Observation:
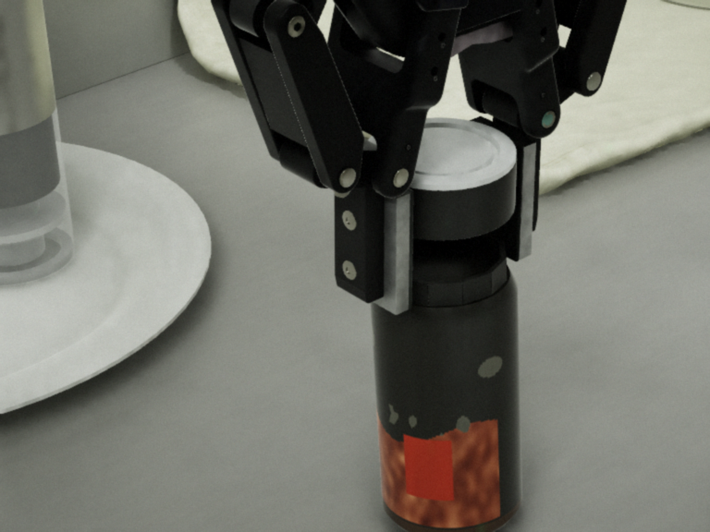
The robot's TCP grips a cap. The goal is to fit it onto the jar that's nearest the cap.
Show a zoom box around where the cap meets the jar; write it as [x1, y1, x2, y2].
[330, 50, 600, 320]
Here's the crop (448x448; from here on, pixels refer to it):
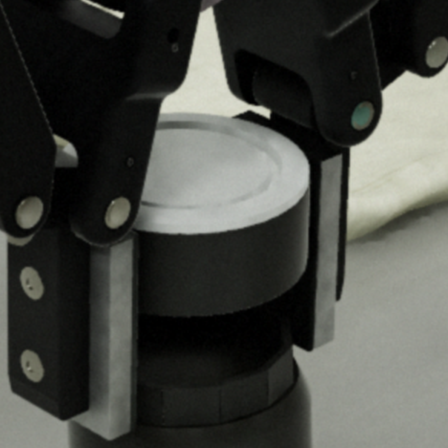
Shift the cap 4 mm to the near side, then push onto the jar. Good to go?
Not yet. Swing the cap's rear end 3° left, pivoting on its bottom. Then make that move, and push it straight on.
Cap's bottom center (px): (181, 256)
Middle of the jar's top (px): (185, 338)
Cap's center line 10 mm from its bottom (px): (182, 202)
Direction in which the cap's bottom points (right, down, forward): [0.01, 0.87, 0.49]
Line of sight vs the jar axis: 63°
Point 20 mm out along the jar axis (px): (181, 229)
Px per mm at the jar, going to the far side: 2.8
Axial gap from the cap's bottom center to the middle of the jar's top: 13 mm
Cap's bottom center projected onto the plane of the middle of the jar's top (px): (184, 326)
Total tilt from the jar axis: 3°
